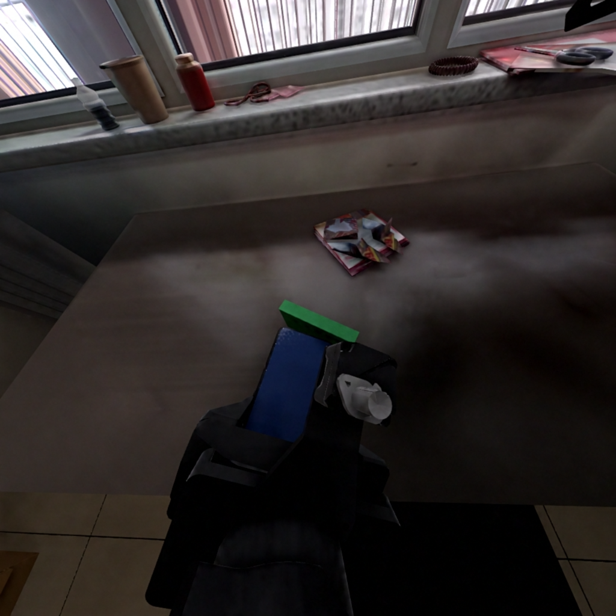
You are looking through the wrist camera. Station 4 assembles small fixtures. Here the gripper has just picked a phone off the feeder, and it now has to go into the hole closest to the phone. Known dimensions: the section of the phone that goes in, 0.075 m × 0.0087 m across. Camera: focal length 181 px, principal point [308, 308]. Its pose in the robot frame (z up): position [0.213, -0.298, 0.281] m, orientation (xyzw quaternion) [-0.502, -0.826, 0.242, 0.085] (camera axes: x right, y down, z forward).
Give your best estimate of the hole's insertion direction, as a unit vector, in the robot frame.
[-1.00, 0.00, 0.00]
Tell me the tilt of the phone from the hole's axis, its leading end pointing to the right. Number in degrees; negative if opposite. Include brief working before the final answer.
Leading end at [308, 334]
50 mm back along its center line: [297, 374]
If it were straight, that would be at [287, 370]
The difference has a component of 10.2 px to the right
At about 0.88 px/mm, that's 10.2 / 0.88 = 11.6 mm
Its rear end leans asin(11.6 / 50) = 13° that way, so its leading end points to the left
Final answer: -13
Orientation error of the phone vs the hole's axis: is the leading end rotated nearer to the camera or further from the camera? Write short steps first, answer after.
If it were straight, the phone would be seen about 75° from end-on
It's seen about 65° from end-on
Its rear end leans 75 - 65 = 10° nearer to the camera, so its leading end points further from the camera
Final answer: Further
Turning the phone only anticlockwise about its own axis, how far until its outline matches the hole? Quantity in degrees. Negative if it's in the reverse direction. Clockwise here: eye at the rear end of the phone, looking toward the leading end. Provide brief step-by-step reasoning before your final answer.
Across its leading end, its midline runs from [283, 325] to [332, 343]
Matched to the hole, that would run from [283, 329] to [334, 339]
So it's rolled about 20° clockwise
Final answer: 20
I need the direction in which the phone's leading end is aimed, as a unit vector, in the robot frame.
[-0.96, -0.27, -0.10]
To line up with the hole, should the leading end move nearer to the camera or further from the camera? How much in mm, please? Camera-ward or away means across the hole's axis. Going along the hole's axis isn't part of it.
Unclear from this view: somewhere between 4.0 mm nearer and 14.0 mm further. A closer look or another angle would help.
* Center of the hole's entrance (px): [314, 330]
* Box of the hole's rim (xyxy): [290, 317, 341, 343]
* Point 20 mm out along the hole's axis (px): [307, 343]
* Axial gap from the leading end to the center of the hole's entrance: 11.8 mm
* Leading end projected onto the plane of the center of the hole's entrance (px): [312, 327]
